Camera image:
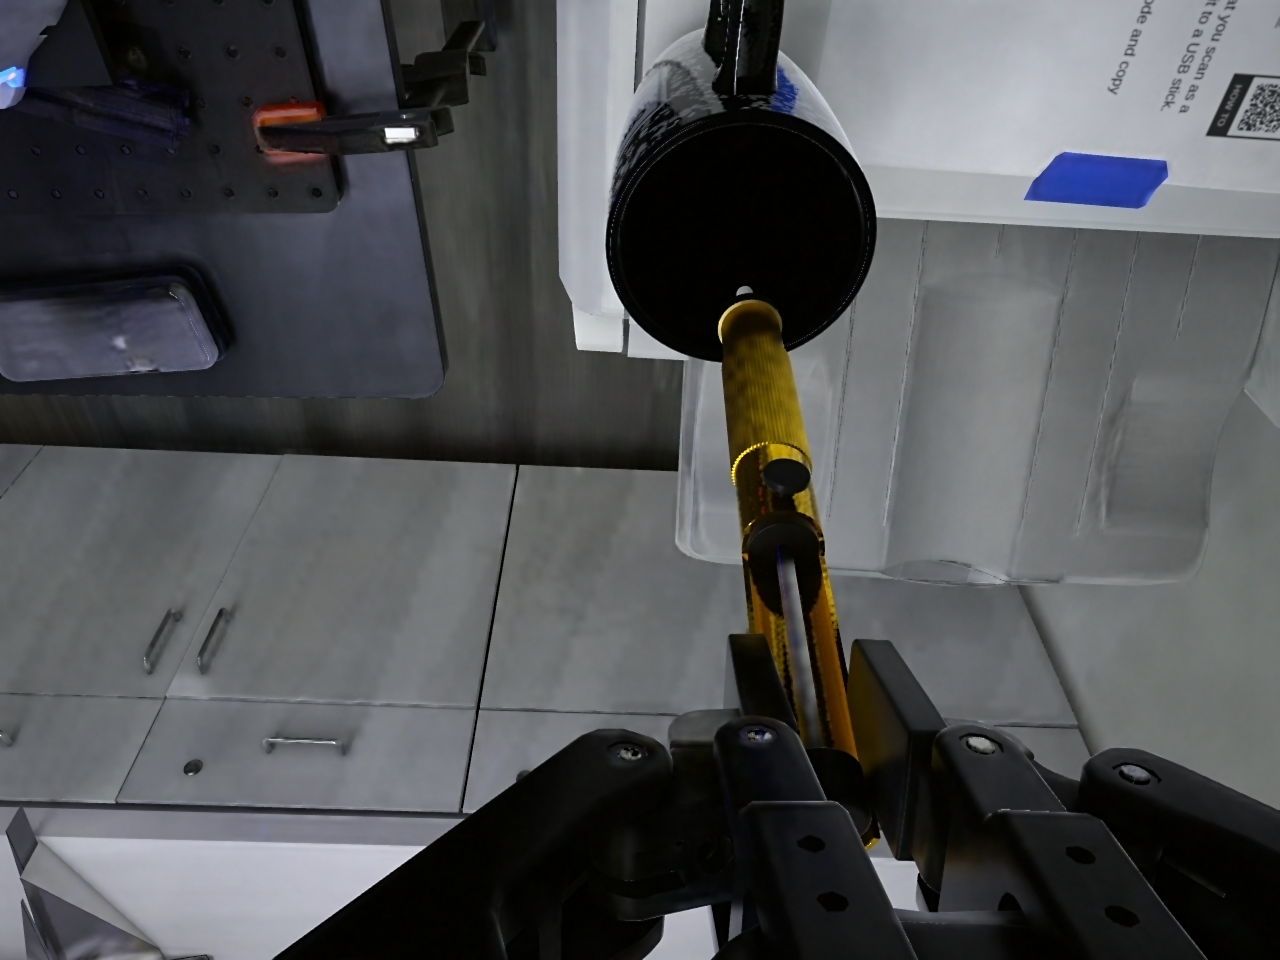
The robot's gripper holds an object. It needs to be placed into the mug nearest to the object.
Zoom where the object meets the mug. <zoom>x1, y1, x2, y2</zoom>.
<zoom>500, 40, 970, 510</zoom>
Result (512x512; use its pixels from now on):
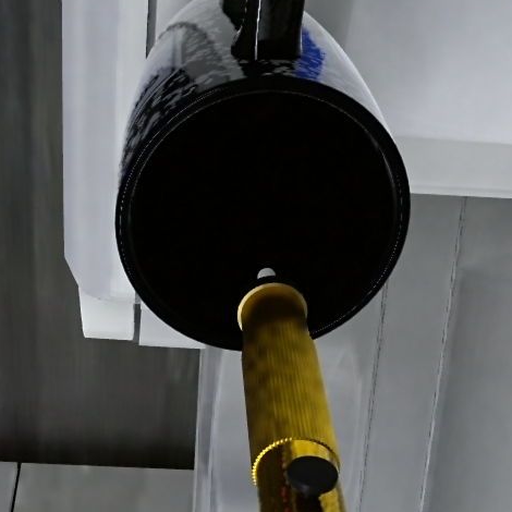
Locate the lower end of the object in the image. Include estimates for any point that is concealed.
(266, 275)
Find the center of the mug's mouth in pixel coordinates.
(261, 229)
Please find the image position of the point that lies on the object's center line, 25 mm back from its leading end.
(272, 316)
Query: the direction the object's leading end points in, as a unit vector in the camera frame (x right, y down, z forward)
[0.02, -0.63, 0.78]
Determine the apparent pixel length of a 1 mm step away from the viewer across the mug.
3.1
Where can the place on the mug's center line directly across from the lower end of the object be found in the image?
(262, 232)
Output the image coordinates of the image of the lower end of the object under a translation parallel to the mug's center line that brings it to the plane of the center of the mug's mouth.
(266, 272)
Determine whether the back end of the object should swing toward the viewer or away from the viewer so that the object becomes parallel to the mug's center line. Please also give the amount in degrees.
1° away
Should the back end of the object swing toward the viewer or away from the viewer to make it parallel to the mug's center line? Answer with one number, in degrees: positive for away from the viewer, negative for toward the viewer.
1
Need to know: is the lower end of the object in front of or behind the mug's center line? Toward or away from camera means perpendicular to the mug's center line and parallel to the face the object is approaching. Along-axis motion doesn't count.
Behind
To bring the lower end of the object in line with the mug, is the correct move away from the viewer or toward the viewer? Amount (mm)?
14.2 mm toward
